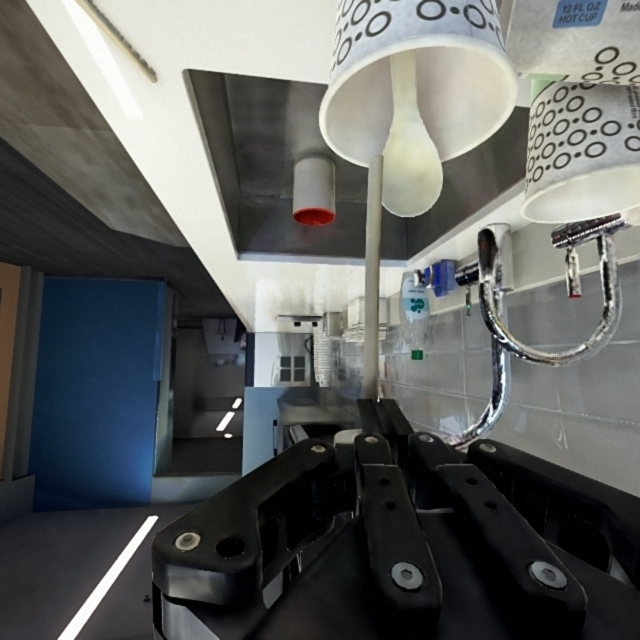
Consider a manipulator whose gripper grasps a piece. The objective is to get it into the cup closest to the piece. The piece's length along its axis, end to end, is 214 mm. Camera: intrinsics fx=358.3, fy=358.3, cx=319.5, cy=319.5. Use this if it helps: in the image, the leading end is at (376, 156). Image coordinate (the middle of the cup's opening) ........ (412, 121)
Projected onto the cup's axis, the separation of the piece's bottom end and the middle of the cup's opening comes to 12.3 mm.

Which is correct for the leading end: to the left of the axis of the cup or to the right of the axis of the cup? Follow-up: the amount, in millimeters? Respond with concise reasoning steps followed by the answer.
Leading end at (376, 156), cup at (412, 121)
Gap along the axis ≈ 12.3 mm
Pushed straight in, it lands at (376, 133)
Its miss has a component of 36.8 px left
Scale that way ≈ 2.1 px/mm
Offset = 36.8 / 2.1 = 17.5 mm
=> left, 17.5 mm
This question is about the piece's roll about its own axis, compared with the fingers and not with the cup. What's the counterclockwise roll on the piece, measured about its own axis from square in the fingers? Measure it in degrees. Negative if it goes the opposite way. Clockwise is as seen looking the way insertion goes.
26
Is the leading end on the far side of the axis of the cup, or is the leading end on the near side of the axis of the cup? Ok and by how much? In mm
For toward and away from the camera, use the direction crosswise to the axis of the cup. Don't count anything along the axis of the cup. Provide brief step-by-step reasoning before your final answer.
Leading end at (376, 156), cup at (412, 121)
Gap along the axis ≈ 12.3 mm
Pushed straight in, it lands at (376, 133)
Its miss has a component of 7.6 px to the far side
Scale that way ≈ 1.28 px/mm
Offset = 7.6 / 1.28 = 5.9 mm
=> far side, 5.9 mm
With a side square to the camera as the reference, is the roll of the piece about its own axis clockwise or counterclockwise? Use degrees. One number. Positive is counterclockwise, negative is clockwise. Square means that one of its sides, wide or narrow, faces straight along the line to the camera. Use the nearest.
15
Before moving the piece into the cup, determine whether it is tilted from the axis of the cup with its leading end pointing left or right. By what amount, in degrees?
right, 1 degree
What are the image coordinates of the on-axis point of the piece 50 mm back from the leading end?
(376, 254)
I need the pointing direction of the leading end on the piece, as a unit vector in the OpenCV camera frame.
[0.02, -1.00, 0.10]
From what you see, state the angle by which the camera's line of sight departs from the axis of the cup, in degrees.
56 degrees
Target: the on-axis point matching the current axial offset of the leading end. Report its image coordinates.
(413, 145)
